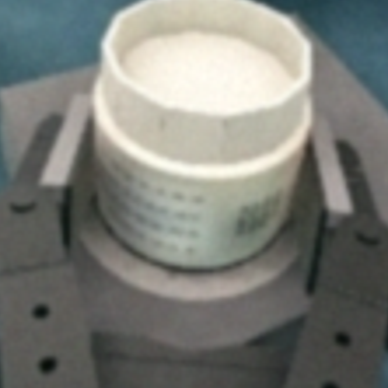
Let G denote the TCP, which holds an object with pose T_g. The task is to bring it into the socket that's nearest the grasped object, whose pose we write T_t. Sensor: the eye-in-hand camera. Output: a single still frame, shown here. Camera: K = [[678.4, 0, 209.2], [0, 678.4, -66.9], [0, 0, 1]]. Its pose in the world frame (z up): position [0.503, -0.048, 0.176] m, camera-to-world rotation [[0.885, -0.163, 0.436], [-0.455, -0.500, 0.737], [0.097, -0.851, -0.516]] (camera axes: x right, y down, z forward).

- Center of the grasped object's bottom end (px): (193, 187)
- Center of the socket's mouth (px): (193, 177)
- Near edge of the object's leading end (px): (182, 270)
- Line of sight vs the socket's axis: 39°
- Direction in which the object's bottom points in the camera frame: [-0.09, 0.90, 0.43]
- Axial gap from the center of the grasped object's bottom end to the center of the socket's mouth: 0.3 cm
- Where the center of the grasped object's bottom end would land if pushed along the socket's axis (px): (192, 195)
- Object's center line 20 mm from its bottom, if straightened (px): (200, 133)
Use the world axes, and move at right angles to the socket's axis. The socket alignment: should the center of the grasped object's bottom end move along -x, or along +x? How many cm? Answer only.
0.3 cm +x
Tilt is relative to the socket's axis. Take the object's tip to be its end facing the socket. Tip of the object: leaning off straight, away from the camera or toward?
Toward
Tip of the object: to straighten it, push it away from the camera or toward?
Away
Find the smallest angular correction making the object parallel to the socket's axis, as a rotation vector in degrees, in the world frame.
[5, -2, 0]
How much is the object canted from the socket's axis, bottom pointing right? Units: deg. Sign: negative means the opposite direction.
1
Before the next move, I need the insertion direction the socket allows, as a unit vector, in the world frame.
[0.00, 0.00, -1.00]
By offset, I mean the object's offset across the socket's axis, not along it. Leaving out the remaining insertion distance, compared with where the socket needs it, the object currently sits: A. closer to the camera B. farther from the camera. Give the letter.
A
